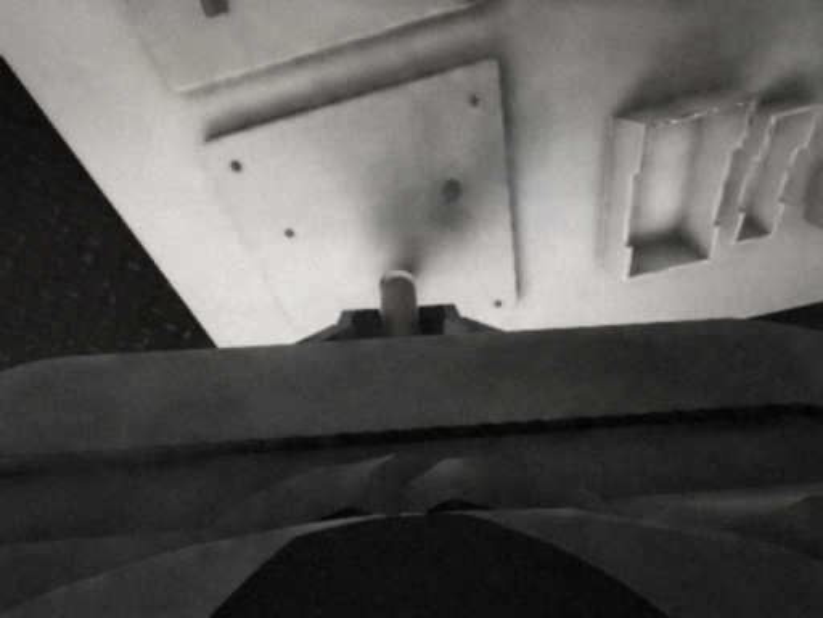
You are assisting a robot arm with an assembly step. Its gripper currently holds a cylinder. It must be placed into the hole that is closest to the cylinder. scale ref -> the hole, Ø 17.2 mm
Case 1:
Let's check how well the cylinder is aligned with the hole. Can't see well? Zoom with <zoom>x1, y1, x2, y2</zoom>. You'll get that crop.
<zoom>310, 220, 480, 390</zoom>
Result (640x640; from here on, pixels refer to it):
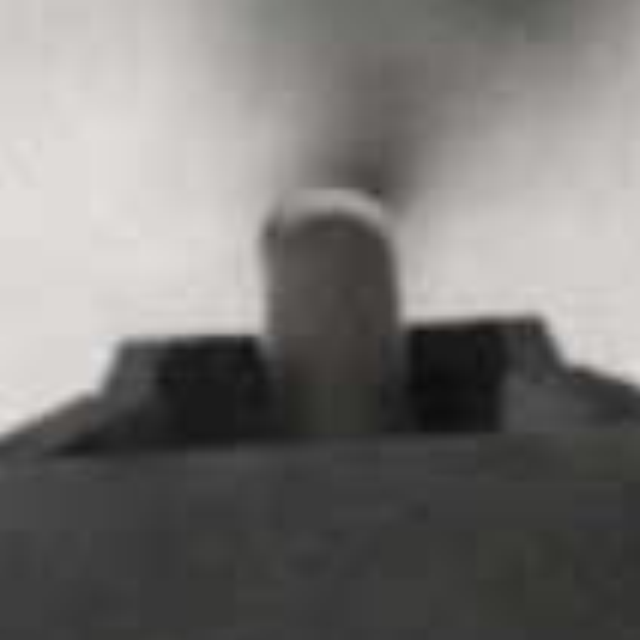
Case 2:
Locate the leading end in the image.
(330, 267)
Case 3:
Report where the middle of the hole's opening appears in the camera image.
(328, 249)
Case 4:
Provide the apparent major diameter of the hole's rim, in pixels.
138 px
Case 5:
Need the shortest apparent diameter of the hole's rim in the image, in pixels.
119 px
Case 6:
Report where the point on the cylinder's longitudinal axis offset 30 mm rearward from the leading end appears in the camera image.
(339, 433)
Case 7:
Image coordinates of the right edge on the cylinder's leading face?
(396, 263)
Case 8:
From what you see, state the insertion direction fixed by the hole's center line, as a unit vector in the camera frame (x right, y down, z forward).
[-0.07, -0.57, 0.82]
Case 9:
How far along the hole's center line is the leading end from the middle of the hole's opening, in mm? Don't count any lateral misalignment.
6.7 mm
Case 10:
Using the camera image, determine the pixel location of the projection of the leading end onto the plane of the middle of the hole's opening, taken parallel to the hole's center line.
(328, 239)
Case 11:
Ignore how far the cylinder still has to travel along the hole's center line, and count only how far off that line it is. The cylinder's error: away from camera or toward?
Toward the camera.
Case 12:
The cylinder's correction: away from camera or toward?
Away from the camera.
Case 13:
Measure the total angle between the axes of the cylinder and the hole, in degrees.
2.5°
